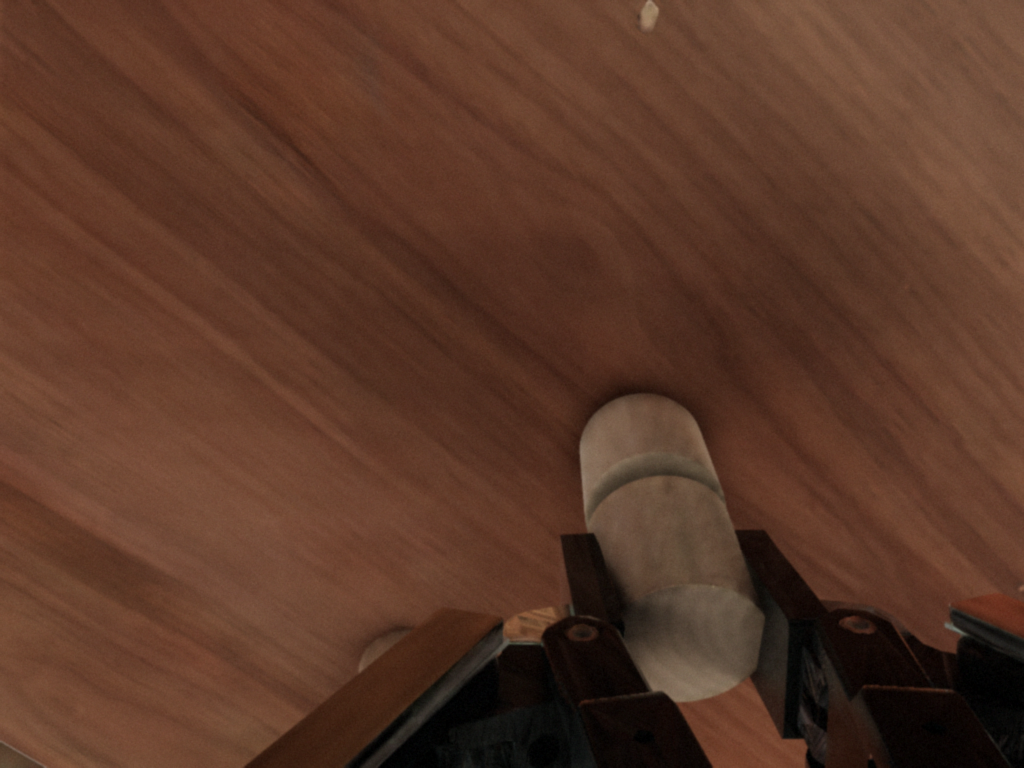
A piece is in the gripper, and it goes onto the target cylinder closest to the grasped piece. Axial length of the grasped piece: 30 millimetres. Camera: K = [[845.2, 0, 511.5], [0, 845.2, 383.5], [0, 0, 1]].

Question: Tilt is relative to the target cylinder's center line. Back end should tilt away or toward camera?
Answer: toward
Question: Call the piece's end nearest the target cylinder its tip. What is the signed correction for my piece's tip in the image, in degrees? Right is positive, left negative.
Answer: 2°
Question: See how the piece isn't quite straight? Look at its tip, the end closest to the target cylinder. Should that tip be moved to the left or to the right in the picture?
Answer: Right
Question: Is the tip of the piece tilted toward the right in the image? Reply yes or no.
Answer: no
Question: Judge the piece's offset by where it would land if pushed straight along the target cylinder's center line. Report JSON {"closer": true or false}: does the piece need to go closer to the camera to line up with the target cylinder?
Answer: {"closer": true}
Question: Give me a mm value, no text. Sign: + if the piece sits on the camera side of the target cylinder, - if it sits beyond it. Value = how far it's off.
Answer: -1.6
